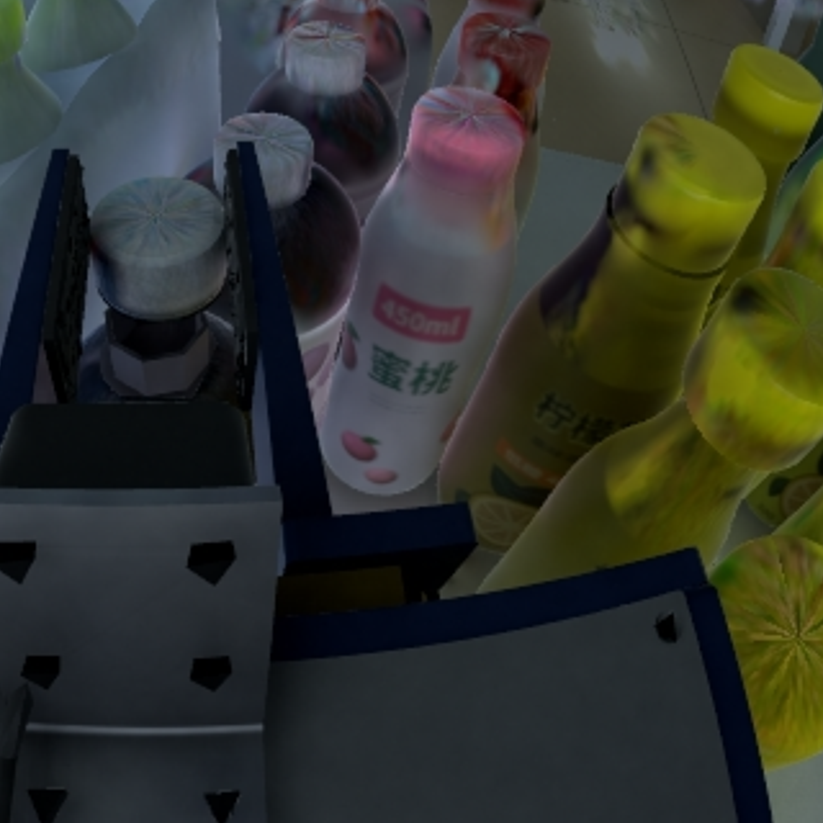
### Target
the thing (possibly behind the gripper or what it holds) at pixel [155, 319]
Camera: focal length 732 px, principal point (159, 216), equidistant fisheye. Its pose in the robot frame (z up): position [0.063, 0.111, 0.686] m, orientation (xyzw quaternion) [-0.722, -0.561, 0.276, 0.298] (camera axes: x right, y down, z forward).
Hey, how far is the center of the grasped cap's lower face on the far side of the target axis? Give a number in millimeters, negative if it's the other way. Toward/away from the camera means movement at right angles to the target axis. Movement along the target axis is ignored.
5
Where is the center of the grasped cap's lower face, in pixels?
(161, 272)
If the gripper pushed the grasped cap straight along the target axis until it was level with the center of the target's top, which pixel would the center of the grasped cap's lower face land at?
(164, 303)
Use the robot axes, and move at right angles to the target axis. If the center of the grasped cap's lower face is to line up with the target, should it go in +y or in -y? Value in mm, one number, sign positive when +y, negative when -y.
-3
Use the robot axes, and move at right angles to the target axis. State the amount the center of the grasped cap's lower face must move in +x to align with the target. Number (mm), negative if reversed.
4
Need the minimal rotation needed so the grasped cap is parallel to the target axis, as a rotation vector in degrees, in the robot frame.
[0, 0, 0]
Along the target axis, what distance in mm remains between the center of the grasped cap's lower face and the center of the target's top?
12 mm
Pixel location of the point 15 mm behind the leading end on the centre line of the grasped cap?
(156, 227)
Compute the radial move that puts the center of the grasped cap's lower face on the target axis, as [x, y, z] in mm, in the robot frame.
[4.4, -3.2, 0.0]
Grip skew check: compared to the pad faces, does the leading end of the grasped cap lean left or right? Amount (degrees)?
right, 1 degree
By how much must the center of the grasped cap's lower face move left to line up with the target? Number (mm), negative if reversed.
3
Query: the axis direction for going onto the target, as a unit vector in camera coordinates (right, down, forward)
[0.06, 0.74, 0.67]
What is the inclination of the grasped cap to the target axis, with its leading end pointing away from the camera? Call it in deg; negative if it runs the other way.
0
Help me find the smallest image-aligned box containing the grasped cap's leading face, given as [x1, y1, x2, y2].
[95, 227, 227, 323]
